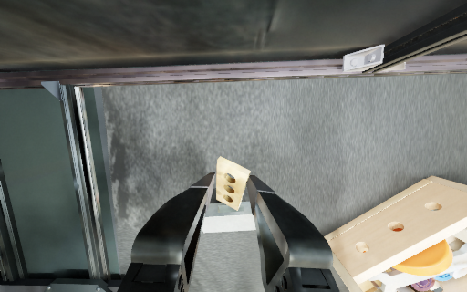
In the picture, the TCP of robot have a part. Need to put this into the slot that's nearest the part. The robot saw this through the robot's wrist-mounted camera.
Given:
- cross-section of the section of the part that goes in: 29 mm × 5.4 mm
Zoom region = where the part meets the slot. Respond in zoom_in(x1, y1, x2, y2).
zoom_in(160, 140, 260, 240)
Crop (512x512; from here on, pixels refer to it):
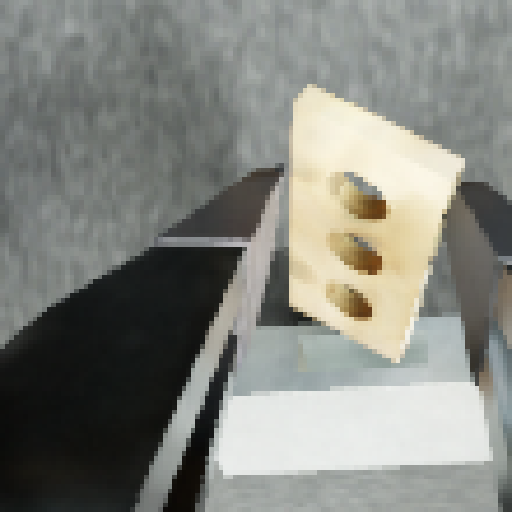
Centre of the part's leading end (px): [347, 323]
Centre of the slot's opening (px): [361, 350]
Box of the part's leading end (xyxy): [288, 285, 407, 364]
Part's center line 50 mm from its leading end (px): [367, 201]
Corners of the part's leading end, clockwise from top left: [300, 285], [407, 343], [397, 364], [288, 303]
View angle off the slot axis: 28°
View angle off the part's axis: 26°
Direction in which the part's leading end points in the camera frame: [-0.10, 0.71, 0.70]
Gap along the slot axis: 23.6 mm
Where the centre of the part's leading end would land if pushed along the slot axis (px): [358, 371]
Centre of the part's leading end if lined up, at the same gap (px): [351, 301]
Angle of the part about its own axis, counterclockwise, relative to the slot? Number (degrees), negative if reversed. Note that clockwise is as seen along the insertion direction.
-28
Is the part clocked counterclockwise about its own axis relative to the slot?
No
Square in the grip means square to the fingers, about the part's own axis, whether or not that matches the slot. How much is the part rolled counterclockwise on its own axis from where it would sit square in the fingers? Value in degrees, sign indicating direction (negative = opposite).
-25
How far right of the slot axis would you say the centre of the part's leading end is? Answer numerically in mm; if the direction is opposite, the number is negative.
-2.1
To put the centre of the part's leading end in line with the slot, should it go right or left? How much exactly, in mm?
Right, 2.1 mm
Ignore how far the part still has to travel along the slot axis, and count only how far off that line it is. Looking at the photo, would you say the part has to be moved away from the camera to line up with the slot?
Yes
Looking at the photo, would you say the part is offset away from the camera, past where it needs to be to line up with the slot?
No
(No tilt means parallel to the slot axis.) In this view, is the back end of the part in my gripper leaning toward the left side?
No
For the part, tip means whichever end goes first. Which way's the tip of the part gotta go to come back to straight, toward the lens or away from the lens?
Toward
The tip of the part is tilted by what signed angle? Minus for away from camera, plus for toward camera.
-6°
